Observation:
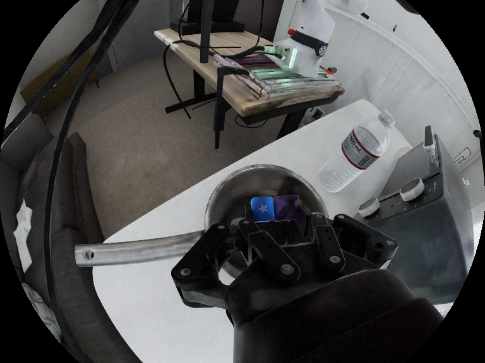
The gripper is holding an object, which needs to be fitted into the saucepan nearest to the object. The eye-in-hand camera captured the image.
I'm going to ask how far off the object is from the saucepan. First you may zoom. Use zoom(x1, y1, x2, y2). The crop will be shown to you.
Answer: zoom(110, 100, 360, 350)
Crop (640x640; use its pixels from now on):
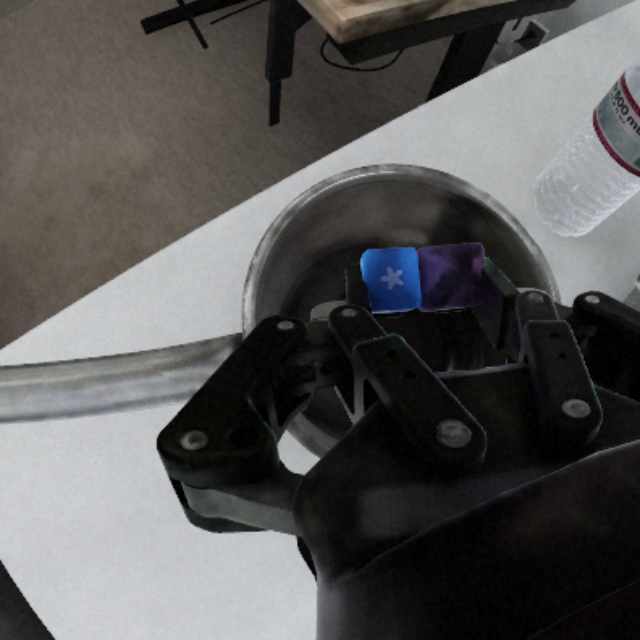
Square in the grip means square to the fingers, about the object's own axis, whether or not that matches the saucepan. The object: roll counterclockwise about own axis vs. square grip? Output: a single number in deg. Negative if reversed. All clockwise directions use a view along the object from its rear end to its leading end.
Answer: 1
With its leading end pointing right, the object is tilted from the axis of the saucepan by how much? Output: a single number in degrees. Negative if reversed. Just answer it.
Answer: 8
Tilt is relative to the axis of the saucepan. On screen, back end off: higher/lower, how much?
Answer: Lower, 11°
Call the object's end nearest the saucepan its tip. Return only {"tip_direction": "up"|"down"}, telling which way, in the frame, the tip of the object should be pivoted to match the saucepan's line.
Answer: {"tip_direction": "down"}
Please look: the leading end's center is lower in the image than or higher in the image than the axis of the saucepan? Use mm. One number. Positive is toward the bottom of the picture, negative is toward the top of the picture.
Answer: -8.3
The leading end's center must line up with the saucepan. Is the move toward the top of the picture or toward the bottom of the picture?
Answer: Down
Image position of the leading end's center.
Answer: (413, 285)
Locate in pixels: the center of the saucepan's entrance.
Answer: (421, 309)
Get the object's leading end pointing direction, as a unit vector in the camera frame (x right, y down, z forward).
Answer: [0.00, 0.30, 0.95]
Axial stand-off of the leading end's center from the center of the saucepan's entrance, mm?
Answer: 8.4 mm
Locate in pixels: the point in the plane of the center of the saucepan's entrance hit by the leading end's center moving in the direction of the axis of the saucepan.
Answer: (407, 291)
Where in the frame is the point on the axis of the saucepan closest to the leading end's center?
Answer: (427, 304)
